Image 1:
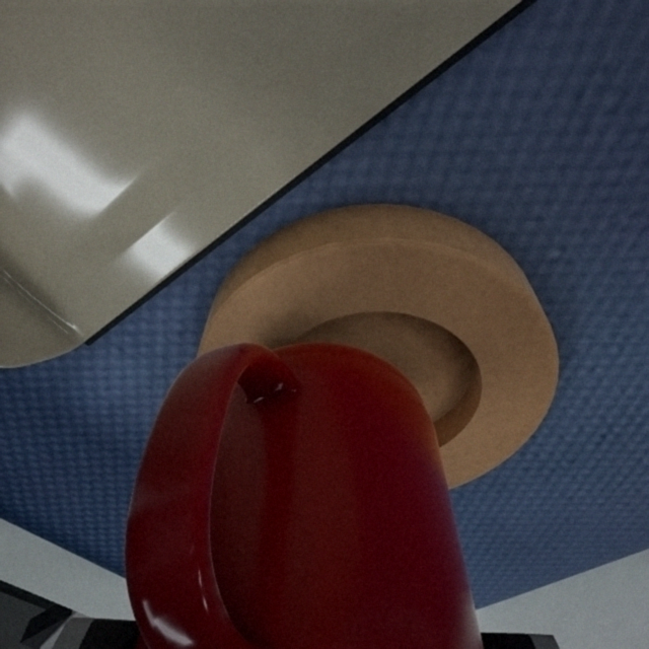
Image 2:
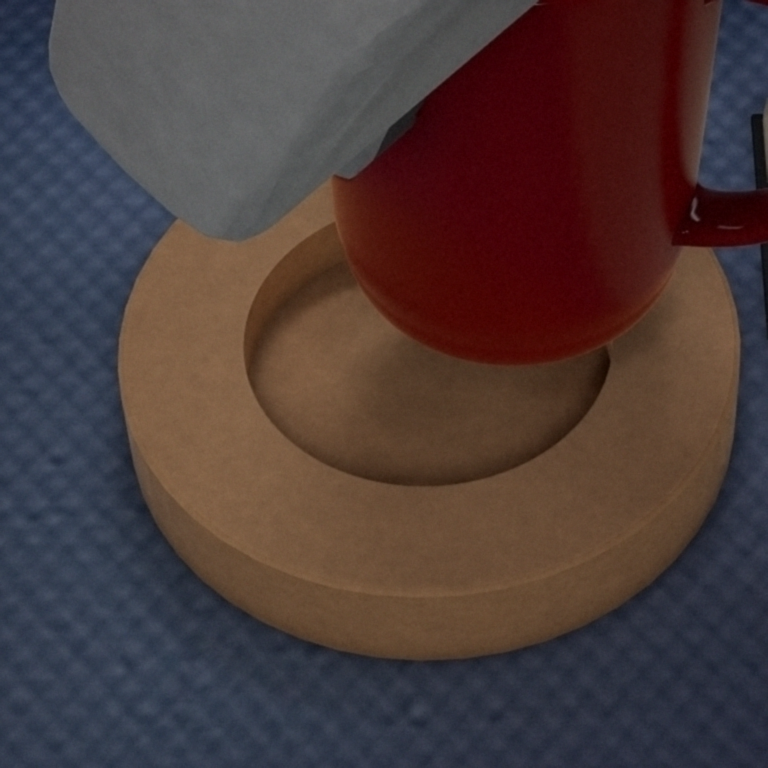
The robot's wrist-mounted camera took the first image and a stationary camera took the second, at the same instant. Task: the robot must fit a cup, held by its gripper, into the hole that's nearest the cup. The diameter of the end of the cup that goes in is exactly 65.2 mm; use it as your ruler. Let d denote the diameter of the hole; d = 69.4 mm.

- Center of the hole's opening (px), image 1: [374, 397]
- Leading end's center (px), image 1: [320, 421]
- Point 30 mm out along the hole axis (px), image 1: [379, 472]
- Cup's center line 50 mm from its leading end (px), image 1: [313, 584]
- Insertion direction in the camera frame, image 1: [0.02, -0.61, 0.79]
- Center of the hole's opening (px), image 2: [427, 337]
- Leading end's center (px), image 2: [511, 239]
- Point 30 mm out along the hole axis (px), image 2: [422, 231]
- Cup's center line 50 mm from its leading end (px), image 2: [516, 49]
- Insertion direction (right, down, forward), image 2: [0.04, 0.62, 0.78]
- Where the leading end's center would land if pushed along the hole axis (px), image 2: [512, 299]
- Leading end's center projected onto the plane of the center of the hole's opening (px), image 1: [321, 381]
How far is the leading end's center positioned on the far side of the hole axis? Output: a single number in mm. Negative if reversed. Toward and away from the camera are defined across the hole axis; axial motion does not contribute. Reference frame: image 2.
8.8
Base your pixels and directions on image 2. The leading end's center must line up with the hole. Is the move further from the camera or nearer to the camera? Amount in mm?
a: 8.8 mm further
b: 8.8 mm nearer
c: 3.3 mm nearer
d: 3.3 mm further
b
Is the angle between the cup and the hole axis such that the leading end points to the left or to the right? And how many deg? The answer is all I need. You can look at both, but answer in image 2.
Left, 1°
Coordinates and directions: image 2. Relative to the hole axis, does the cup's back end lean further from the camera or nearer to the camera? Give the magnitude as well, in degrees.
Nearer, 1°
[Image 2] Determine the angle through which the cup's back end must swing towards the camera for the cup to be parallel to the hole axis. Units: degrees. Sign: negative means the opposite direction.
-1
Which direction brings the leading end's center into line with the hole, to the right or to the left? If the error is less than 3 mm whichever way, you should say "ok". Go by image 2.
Left
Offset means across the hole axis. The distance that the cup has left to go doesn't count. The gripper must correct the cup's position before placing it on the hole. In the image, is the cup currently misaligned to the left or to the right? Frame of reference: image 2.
To the right
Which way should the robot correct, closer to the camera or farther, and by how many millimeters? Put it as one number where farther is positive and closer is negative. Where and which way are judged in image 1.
+7.3 mm
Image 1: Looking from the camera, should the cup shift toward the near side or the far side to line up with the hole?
Far side
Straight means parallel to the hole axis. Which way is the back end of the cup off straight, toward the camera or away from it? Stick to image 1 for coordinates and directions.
Toward the camera, by 2°.
